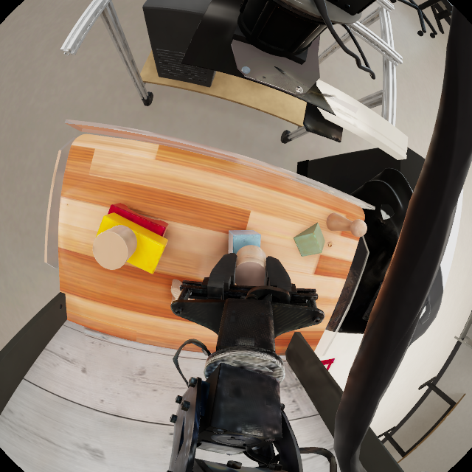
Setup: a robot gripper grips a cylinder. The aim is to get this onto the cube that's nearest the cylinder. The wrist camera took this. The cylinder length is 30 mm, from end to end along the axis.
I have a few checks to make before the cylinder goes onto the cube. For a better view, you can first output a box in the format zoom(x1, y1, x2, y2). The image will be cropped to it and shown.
zoom(190, 200, 290, 300)
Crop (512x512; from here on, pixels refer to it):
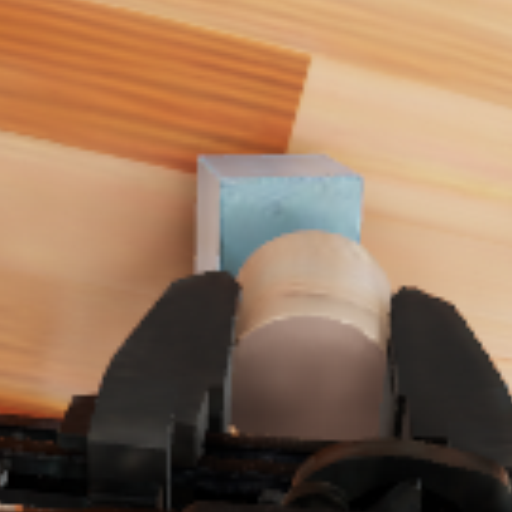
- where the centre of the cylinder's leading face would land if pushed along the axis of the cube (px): (286, 272)

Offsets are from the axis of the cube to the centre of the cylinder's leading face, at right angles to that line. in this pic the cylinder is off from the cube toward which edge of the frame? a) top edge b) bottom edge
b
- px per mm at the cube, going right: 4.9
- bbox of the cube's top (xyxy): [216, 175, 365, 327]
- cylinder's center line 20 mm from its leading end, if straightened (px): (344, 335)
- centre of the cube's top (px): (291, 251)
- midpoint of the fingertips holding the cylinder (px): (310, 338)
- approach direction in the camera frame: [-0.20, -0.20, 0.96]

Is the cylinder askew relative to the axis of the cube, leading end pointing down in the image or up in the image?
up
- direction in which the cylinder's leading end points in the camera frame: [0.08, -0.39, 0.92]
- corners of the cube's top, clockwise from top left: (219, 178), (365, 175), (357, 320), (216, 327)

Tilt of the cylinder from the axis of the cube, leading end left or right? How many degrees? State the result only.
16.3 deg right

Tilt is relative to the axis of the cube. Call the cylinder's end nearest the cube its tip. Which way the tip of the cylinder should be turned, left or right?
It should be turned to the left.
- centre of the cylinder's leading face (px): (312, 300)
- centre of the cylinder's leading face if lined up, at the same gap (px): (317, 278)
